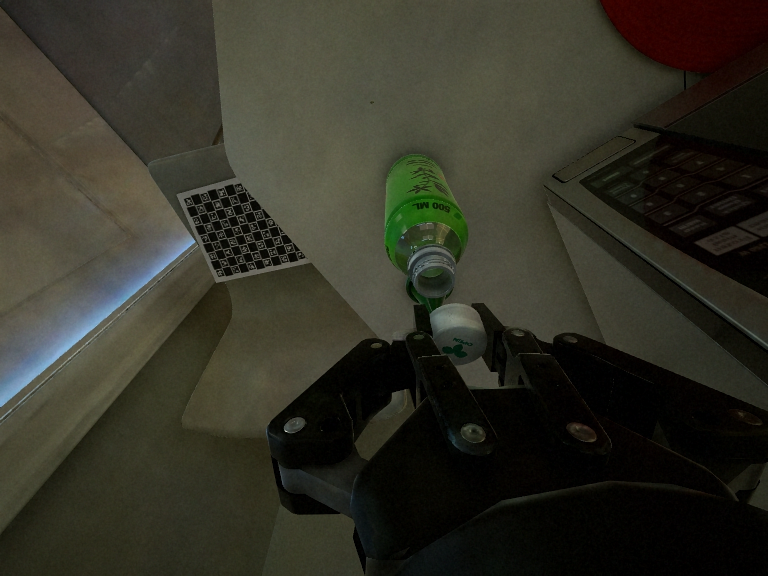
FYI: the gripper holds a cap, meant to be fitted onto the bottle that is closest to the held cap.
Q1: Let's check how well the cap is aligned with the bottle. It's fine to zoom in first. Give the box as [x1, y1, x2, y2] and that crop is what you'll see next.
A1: [410, 250, 560, 400]
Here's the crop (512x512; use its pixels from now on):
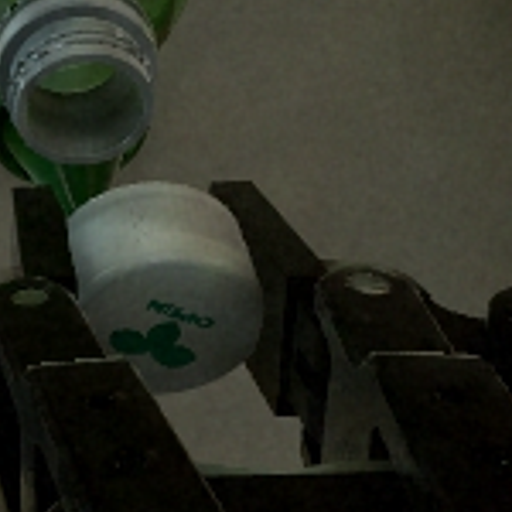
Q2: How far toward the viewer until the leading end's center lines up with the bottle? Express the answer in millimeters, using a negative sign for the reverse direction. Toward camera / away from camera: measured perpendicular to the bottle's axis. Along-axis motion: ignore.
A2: 5.9
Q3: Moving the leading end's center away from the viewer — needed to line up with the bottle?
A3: No
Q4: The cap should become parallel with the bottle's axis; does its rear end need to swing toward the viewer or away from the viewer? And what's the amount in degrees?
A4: Away, 0.1°
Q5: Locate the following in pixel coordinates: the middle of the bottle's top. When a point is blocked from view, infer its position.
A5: (84, 111)
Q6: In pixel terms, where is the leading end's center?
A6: (144, 251)
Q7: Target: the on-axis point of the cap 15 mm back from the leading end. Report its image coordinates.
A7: (161, 321)
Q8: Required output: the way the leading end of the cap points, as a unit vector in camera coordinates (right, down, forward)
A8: [0.02, -0.59, 0.81]
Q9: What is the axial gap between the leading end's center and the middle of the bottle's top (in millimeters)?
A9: 31.8 mm
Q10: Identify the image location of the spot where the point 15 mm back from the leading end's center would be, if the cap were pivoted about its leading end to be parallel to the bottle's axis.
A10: (161, 322)
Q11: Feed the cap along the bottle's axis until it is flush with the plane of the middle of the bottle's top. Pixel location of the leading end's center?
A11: (115, 131)
